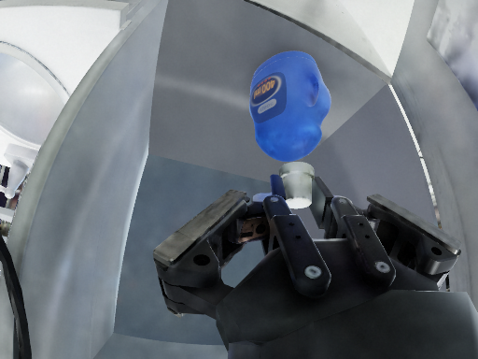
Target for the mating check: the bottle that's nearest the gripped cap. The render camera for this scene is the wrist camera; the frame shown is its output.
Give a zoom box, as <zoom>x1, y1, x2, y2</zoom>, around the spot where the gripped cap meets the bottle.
<zoom>230, 110, 330, 210</zoom>
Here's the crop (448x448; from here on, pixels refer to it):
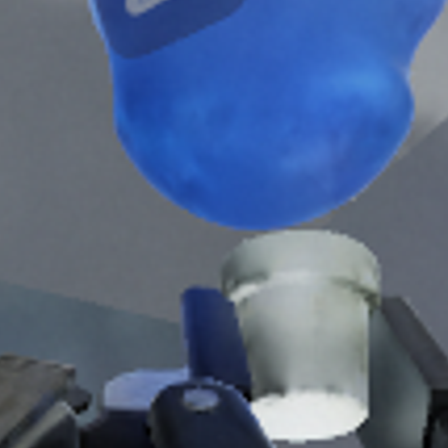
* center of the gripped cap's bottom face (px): (297, 270)
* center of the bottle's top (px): (282, 206)
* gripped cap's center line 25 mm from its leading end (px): (303, 420)
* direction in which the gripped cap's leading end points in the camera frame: [0.07, -0.89, 0.45]
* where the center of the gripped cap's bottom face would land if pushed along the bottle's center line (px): (291, 192)
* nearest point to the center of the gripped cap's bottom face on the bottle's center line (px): (287, 283)
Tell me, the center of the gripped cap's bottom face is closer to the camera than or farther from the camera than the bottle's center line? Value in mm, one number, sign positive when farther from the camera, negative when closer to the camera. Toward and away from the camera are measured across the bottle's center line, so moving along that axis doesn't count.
-3.8
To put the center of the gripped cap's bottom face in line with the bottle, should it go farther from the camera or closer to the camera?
farther
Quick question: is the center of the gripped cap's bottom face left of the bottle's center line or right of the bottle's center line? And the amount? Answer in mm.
right, 1.7 mm
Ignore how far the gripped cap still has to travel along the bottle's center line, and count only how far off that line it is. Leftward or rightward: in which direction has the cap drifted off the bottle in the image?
Rightward
